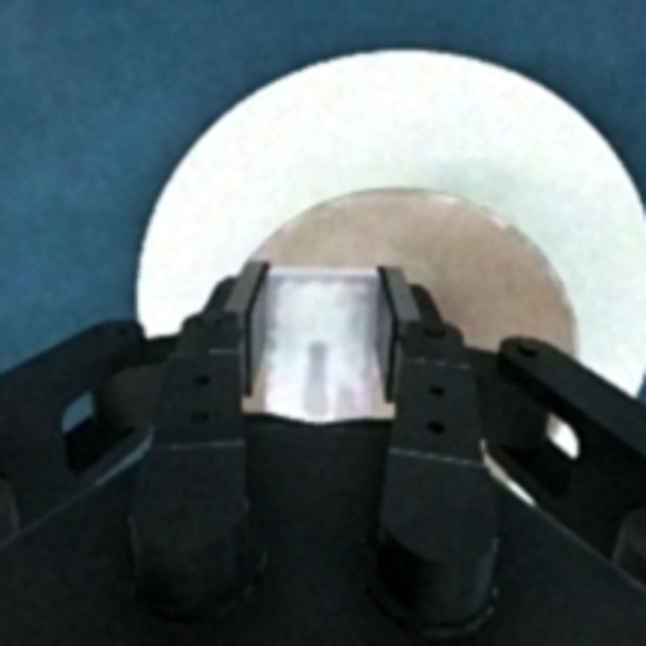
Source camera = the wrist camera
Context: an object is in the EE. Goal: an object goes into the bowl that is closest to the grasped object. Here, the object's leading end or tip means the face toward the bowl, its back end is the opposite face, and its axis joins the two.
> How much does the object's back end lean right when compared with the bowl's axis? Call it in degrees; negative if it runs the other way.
1
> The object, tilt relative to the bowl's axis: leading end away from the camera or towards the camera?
Away
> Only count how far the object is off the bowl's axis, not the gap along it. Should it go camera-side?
No.
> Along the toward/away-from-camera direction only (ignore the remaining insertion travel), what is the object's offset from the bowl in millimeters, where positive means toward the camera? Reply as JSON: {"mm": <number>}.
{"mm": 11}
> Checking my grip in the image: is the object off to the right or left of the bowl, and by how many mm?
Left, 23 mm
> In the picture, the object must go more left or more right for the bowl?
More right
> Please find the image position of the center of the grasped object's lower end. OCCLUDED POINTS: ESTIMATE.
(319, 358)
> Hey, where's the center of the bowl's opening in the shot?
(393, 370)
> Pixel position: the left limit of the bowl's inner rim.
(220, 381)
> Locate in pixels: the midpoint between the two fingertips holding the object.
(322, 303)
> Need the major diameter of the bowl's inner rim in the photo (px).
353
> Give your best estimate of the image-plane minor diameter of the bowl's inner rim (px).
319
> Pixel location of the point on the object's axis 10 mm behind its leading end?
(319, 371)
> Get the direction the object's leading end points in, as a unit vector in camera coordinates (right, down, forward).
[0.03, -0.15, 0.99]
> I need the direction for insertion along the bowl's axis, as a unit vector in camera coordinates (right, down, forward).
[0.04, -0.23, 0.97]
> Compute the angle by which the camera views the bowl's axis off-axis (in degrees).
27
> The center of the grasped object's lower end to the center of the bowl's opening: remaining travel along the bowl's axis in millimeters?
12 mm
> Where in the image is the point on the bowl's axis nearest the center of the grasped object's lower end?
(397, 387)
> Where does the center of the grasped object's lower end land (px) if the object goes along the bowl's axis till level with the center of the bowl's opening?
(320, 342)
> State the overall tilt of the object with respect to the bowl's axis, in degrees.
5
